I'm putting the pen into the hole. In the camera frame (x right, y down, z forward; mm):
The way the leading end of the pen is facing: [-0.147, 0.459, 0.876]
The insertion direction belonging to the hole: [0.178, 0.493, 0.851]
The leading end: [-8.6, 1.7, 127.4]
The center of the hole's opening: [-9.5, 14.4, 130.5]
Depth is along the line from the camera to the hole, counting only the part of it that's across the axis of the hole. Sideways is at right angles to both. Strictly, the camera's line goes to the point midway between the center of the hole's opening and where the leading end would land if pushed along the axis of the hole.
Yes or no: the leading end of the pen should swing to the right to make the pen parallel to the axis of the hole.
yes
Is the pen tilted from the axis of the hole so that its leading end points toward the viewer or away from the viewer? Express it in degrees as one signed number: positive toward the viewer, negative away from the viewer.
-11.0
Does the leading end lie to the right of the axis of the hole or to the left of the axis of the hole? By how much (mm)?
6.5 mm right
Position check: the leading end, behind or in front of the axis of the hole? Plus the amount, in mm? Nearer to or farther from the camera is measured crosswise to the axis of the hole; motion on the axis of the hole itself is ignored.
7.2 mm behind
